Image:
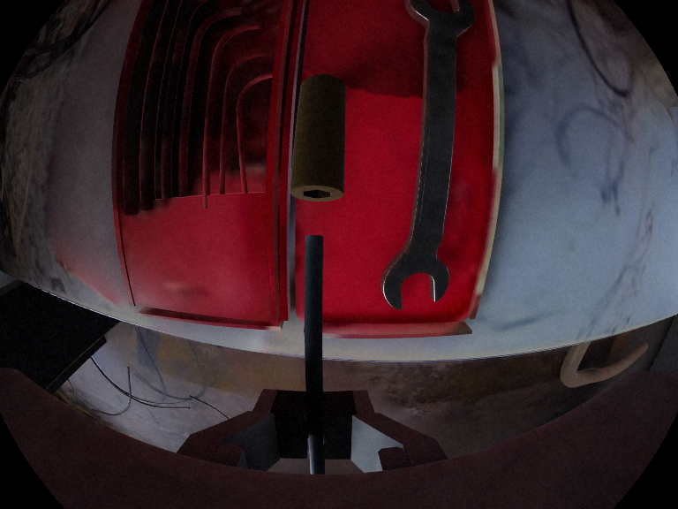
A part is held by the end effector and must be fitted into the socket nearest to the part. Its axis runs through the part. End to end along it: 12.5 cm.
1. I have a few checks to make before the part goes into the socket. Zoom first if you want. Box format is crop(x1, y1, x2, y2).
crop(190, 140, 400, 350)
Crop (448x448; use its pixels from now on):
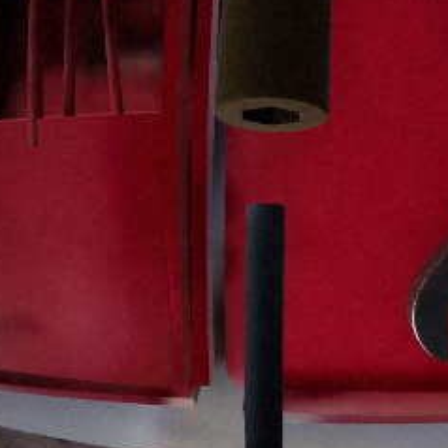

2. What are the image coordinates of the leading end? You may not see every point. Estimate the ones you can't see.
(265,205)

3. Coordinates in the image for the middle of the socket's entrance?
(270,116)

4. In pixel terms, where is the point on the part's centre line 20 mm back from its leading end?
(265,346)

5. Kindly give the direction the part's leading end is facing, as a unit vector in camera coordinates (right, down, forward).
[0.00, -1.00, 0.06]

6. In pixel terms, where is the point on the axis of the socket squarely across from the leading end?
(267,207)

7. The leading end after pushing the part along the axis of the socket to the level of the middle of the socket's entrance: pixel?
(269,112)

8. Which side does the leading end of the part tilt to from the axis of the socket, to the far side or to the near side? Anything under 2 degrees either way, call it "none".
none

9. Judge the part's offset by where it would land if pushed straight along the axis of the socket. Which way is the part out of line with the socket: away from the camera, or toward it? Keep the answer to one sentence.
It is out of line toward the camera.

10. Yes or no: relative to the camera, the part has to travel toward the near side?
No

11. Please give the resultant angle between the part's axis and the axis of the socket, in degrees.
2 degrees
